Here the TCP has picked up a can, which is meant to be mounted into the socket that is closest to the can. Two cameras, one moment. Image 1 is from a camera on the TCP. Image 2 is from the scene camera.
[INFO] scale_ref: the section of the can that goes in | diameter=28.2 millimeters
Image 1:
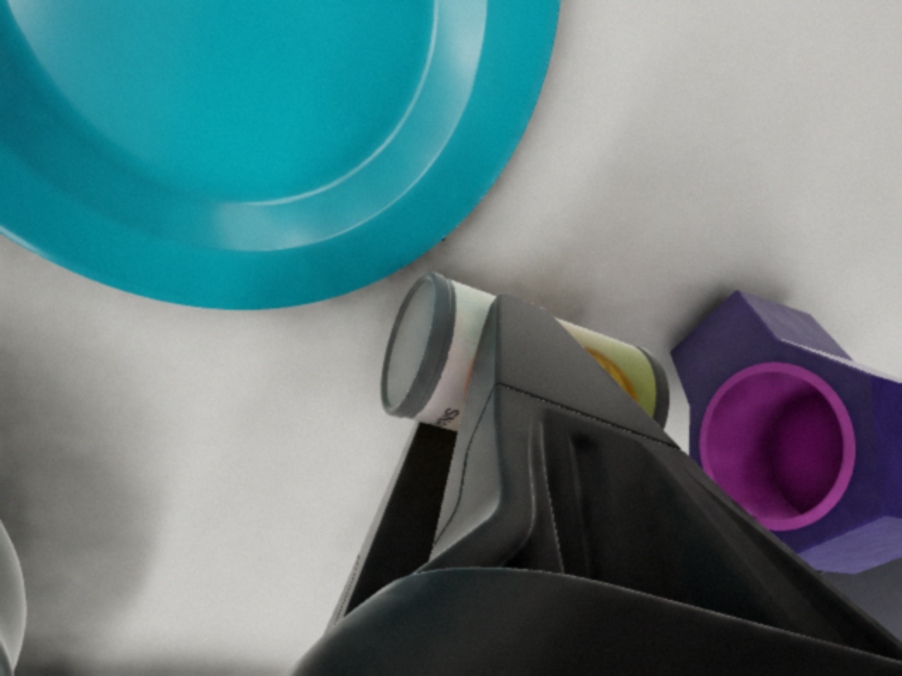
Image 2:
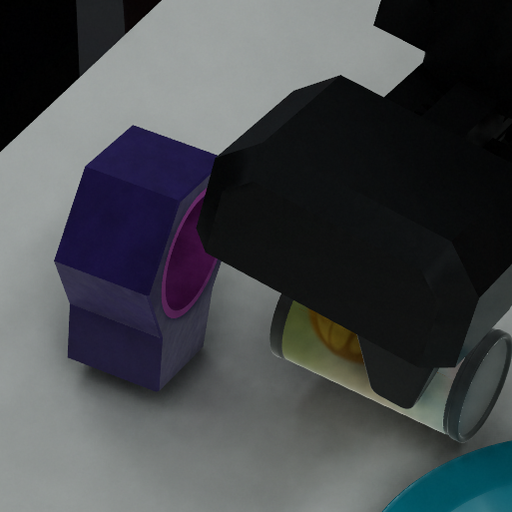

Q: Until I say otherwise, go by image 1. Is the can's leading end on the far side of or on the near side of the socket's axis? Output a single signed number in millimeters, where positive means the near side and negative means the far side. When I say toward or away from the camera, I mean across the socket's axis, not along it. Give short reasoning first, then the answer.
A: Image 1: leading end at (621, 408), socket at (766, 442)
Image 2: leading end at (298, 301), socket at (195, 251)
Let g be the gap along the axis, d the offset away from image 1's camera, and s the offset downward in image 1
s ≈ -0.9 mm
In image 1 it looks 27.5 mm out along the axis: 0.62 g + 0.79 d = 27.5
In image 2 it looks 27.3 mm out along the axis: 0.94 g + 0.34 d + 0.04 s = 27.3
Solving: g = 23.0 mm, d = 16.7 mm
Final answer: -16.7
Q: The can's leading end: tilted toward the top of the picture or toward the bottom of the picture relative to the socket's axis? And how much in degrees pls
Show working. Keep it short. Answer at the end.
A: Leading end at (621, 408)
50 mm back along its center line: (410, 347)
If it were straight, that would be at (405, 362)
The difference has a component of 15.9 px toward the top of the picture
At about 5.34 px/mm, that's 15.9 / 5.34 = 3.0 mm
Its rear end leans asin(3.0 / 50) = 3° that way, so its leading end points toward the bottom of the picture
Final answer: 3 degrees down
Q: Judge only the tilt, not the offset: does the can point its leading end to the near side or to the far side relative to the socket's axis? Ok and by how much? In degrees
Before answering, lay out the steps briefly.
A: Leading end at (621, 408)
50 mm back along its center line: (410, 347)
If it were straight, that would be at (405, 362)
The difference has a component of 1.0 px to the near side
At about 1.39 px/mm, that's 1.0 / 1.39 = 0.7 mm
Its rear end leans asin(0.7 / 50) = 1° that way, so its leading end points to the far side
Final answer: 1 degree to the far side
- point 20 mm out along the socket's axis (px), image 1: (690, 427)
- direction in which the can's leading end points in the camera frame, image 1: [0.90, 0.27, 0.34]
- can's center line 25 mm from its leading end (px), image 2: (389, 342)
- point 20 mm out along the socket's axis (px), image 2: (270, 279)
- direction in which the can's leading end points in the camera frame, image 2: [-0.85, -0.39, 0.35]
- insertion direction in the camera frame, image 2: [-0.88, -0.34, 0.33]
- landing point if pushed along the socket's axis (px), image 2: (213, 270)
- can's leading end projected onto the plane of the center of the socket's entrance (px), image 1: (700, 424)
